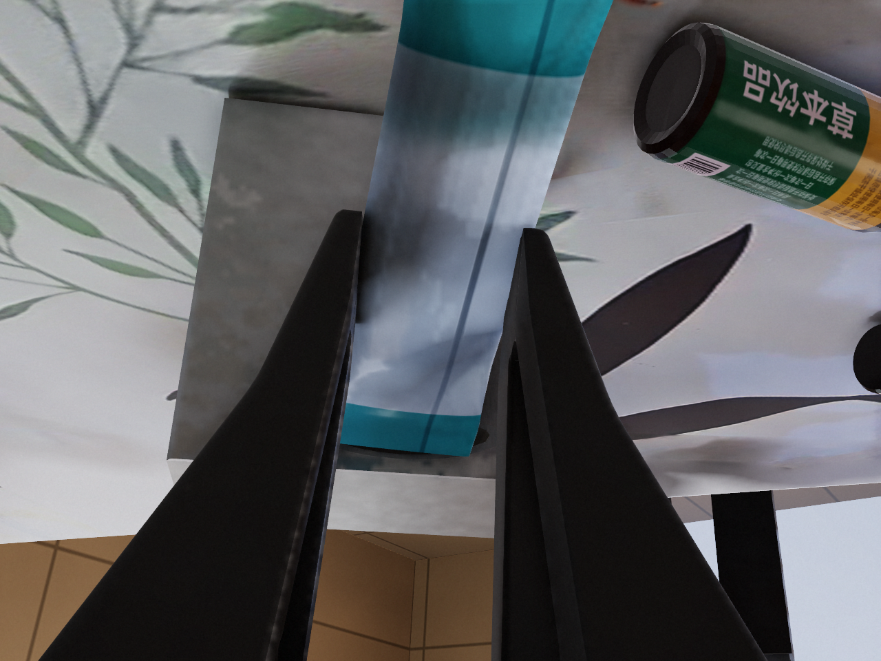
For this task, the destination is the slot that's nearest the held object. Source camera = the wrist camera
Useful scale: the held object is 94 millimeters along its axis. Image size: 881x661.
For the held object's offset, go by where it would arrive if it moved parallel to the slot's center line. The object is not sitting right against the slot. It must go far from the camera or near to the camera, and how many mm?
Far from the camera, by 4.1 mm.
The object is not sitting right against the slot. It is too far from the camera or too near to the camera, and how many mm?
Too near to the camera, by 4.1 mm.
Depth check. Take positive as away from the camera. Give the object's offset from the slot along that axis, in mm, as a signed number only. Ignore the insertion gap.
-4.1
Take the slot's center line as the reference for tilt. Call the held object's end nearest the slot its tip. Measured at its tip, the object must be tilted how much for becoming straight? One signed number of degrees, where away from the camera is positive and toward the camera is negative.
+21°
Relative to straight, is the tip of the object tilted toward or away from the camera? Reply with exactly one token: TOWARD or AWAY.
TOWARD
